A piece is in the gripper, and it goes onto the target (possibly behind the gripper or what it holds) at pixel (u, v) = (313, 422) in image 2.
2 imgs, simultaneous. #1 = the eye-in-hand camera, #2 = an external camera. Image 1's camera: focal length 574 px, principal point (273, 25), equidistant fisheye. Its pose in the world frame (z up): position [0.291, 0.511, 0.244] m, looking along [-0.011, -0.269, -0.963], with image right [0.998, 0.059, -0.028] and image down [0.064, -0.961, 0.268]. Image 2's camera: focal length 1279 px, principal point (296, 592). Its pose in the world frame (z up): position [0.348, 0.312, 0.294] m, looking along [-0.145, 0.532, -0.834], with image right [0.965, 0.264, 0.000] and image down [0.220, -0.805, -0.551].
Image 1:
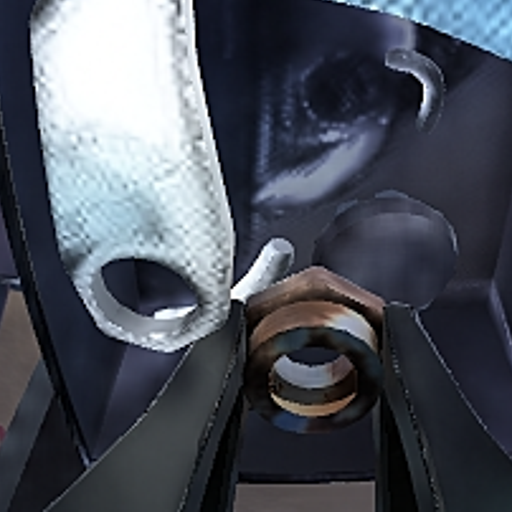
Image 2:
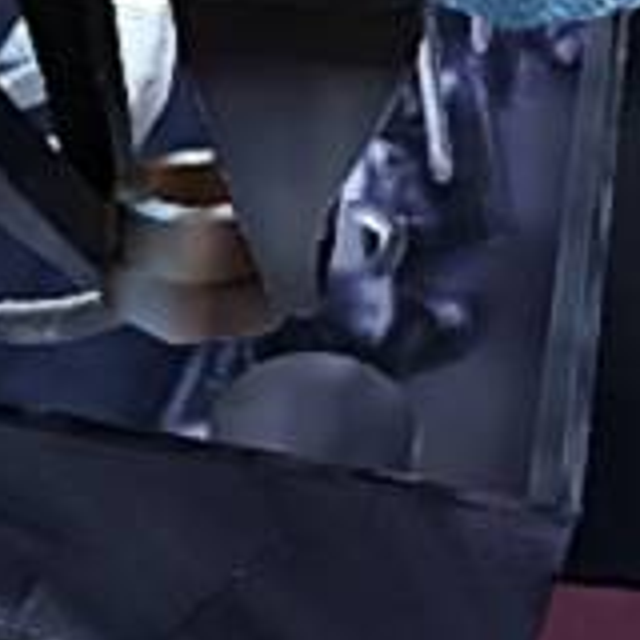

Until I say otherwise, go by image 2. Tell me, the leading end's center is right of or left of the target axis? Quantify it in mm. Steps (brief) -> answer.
Leading end at (203, 296), target at (313, 422)
Gap along the axis ≈ 19.5 mm
Pushed straight on, it lands at (211, 393)
Its miss has a component of 101.6 px left
Scale that way ≈ 6.73 px/mm
Offset = 101.6 / 6.73 = 15.1 mm
Answer: Left, 15.1 mm
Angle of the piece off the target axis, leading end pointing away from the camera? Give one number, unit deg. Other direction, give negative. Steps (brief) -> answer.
Leading end at (203, 296)
10 mm back along its center line: (200, 228)
If it were straight, that would be at (198, 240)
The difference has a component of 13.6 px away from the camera
At about 5.18 px/mm, that's 13.6 / 5.18 = 2.6 mm
Its back end leans asin(2.6 / 10) = 15° that way, so its leading end points toward the camera
Answer: -15
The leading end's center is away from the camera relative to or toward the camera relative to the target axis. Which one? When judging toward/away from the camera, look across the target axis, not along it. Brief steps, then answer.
Image 2: leading end at (203, 296), target at (313, 422)
Image 1: leading end at (313, 332), target at (387, 272)
Let g be the gap along the axis, d the offset away from image 2's camera, and s the offset to the right in image 2
s ≈ -15.1 mm
In image 2 it looks 16.8 mm out along the axis: 0.66 g + 0.75 d + 0.05 s = 16.8
In image 1 it looks 8.0 mm out along the axis: 0.66 g - 0.75 d + 0.01 s = 8.0
Solving: g = 19.5 mm, d = 6.3 mm
Answer: Away
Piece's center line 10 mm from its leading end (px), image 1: (313, 362)
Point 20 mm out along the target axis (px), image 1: (401, 340)
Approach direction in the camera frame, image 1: [0.03, -0.27, 0.96]
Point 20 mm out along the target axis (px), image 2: (315, 324)
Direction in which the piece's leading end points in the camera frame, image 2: [-0.02, 0.75, 0.66]
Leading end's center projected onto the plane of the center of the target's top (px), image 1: (310, 265)
